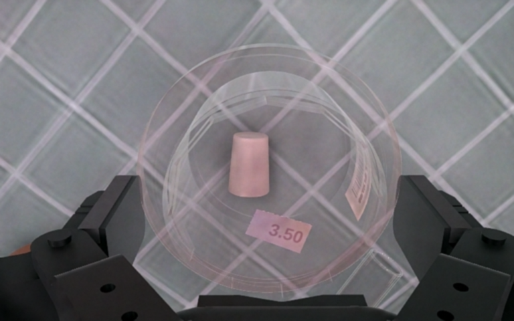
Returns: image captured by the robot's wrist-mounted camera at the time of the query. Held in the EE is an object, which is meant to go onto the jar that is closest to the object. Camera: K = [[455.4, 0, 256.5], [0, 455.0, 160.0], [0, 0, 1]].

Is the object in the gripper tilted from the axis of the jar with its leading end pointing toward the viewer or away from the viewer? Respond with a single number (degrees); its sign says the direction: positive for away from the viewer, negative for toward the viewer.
-1

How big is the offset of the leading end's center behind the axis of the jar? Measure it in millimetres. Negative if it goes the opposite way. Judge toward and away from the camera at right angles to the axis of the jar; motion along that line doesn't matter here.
-14.9

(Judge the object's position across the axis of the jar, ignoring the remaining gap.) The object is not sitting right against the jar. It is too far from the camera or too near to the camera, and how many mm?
Too near to the camera, by 14.9 mm.
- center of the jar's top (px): (274, 206)
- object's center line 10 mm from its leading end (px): (269, 182)
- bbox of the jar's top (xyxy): [167, 101, 381, 297]
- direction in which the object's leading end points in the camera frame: [-0.01, -0.35, 0.94]
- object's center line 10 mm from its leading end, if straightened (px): (269, 182)
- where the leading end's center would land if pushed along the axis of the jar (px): (268, 167)
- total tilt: 1°
